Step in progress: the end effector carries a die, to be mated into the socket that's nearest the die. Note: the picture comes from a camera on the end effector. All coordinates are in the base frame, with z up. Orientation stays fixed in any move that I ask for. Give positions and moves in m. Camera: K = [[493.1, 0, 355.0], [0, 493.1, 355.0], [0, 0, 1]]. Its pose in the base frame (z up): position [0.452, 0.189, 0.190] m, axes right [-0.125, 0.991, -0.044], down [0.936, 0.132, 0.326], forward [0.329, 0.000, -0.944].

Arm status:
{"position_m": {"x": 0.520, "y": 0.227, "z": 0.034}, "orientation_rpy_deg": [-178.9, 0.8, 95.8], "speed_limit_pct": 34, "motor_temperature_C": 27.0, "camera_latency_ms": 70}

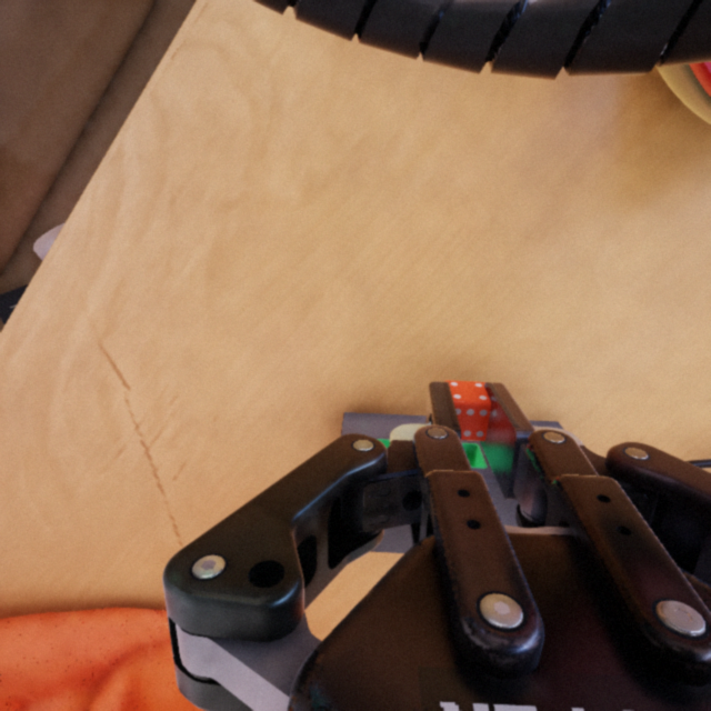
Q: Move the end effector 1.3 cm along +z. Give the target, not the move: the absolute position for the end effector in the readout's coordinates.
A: {"x": 0.520, "y": 0.227, "z": 0.047}

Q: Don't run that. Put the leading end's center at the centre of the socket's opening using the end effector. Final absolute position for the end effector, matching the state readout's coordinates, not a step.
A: {"x": 0.533, "y": 0.229, "z": 0.029}
